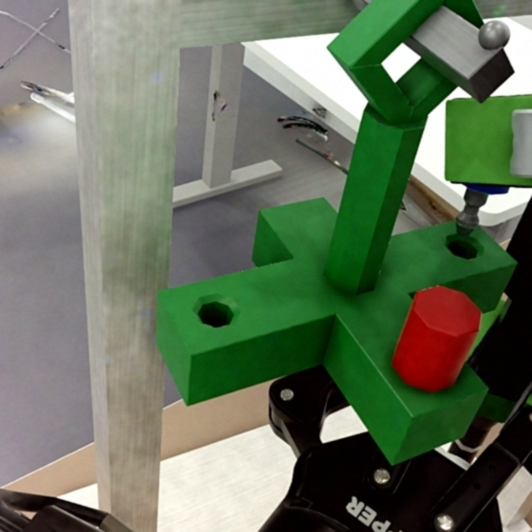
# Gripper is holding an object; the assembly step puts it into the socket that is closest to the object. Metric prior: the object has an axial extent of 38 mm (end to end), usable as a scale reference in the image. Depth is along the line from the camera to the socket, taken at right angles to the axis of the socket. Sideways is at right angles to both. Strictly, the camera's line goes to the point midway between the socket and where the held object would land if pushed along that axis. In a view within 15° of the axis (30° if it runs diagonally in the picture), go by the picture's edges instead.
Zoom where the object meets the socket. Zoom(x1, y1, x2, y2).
zoom(400, 180, 510, 290)
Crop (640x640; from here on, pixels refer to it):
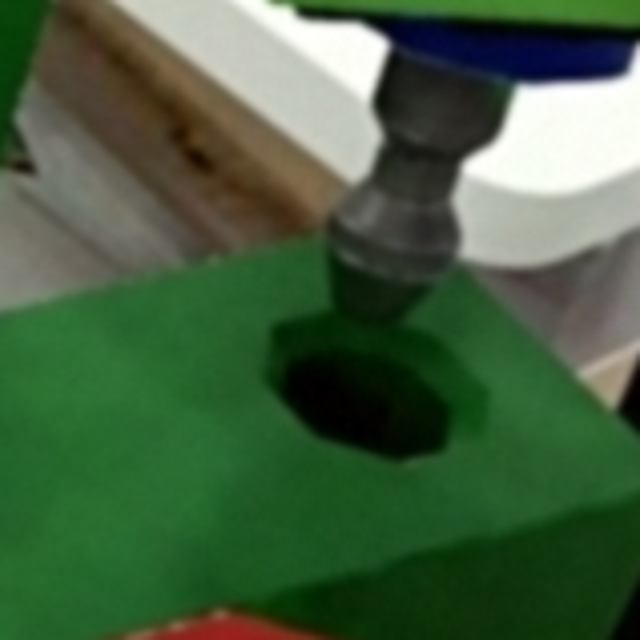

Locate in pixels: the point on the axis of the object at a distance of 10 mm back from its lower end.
(424, 146)

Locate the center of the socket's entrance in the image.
(375, 384)

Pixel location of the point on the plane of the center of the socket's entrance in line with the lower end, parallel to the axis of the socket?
(349, 352)

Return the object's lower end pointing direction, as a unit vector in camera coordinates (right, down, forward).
[-0.19, 0.86, 0.47]

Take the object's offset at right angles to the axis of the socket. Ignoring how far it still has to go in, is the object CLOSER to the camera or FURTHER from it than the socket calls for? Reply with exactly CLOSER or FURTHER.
FURTHER

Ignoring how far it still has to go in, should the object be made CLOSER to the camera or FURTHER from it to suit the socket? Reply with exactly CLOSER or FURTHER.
CLOSER

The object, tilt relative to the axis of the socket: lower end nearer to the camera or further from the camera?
Nearer

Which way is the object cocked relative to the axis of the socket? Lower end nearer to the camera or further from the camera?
Nearer

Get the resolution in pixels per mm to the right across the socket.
19.3

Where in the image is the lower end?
(364, 315)

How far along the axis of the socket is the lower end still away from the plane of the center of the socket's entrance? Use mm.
3 mm
